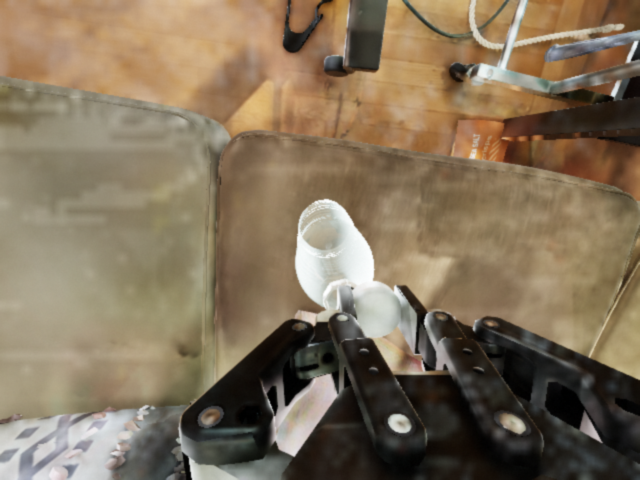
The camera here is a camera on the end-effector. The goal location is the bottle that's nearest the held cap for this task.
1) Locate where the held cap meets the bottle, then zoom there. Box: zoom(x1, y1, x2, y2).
zoom(300, 220, 450, 370)
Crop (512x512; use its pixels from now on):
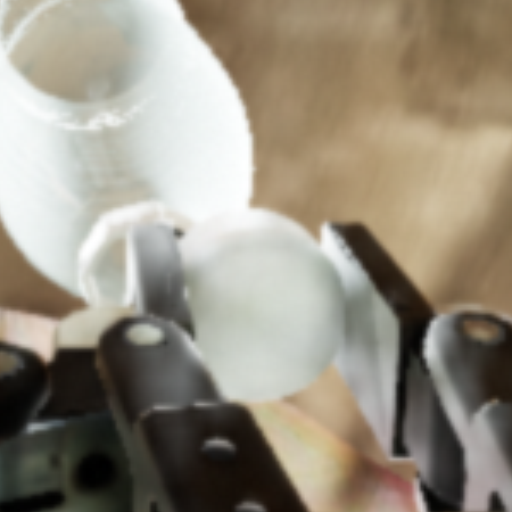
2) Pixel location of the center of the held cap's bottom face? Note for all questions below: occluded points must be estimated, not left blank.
(244,290)
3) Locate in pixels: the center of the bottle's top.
(150,283)
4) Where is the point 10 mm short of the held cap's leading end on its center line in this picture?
(256,314)
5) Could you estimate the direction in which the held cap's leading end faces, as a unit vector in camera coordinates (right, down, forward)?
[-0.01, -0.15, 0.99]
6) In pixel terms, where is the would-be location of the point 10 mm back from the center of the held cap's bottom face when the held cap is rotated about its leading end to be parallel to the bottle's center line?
(257,323)
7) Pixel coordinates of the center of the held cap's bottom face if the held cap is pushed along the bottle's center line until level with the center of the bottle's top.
(238,276)
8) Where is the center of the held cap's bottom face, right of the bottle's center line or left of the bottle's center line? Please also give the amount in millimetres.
15 mm right
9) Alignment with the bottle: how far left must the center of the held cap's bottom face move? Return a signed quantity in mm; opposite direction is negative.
15
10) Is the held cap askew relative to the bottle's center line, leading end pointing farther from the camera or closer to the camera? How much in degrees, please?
9.1° farther
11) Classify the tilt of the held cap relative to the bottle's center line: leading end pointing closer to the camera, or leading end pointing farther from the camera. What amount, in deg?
9.1° farther
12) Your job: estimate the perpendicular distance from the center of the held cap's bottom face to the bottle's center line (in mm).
16
